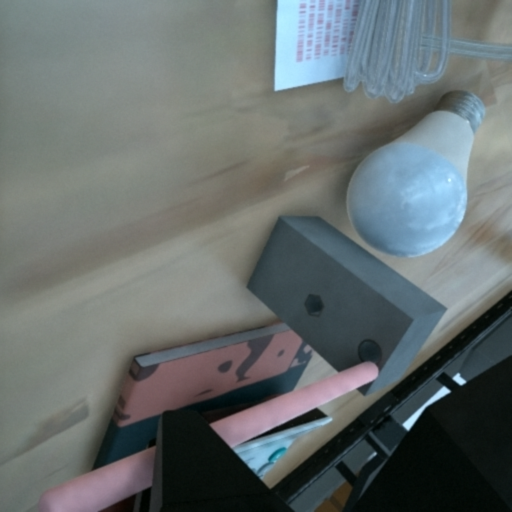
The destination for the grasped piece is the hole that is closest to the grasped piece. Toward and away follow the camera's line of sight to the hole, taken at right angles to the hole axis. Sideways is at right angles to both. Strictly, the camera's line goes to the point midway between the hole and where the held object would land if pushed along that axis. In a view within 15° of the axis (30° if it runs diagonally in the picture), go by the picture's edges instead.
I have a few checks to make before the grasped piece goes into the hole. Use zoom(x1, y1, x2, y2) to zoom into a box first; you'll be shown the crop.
zoom(320, 300, 420, 400)
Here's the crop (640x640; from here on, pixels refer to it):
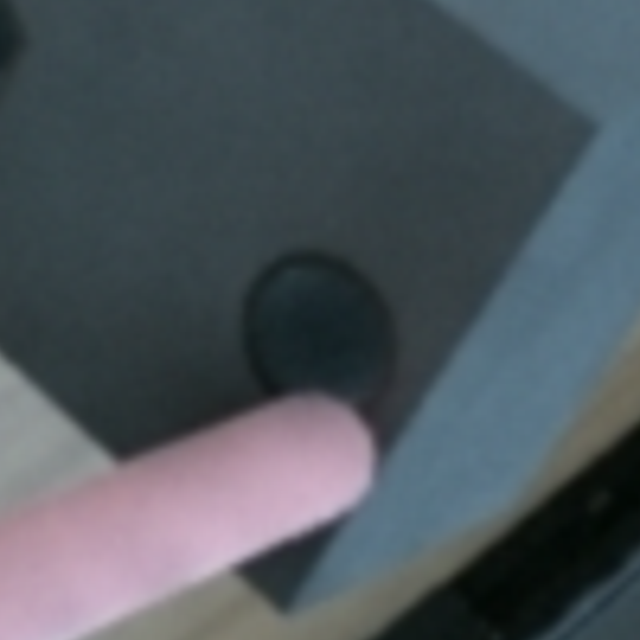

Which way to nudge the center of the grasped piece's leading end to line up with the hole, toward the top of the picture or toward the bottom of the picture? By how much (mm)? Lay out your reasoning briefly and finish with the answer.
Leading end at x=330, y=447, hole at x=318, y=338
Gap along the axis ≈ 1.9 mm
Pushed straight in, it lands at x=344, y=441
Its miss has a component of 105.1 px toward the bottom of the picture
Scale that way ≈ 15.4 px/mm
Offset = 105.1 / 15.4 = 6.8 mm
Final answer: 6.8 mm up

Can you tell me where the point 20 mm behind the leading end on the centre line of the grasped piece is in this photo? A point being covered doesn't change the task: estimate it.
x=173, y=516

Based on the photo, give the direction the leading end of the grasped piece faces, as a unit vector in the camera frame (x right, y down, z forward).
[0.66, -0.04, 0.75]

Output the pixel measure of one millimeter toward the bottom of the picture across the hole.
15.3

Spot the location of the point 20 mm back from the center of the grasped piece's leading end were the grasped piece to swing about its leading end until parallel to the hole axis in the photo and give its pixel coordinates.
x=172, y=516
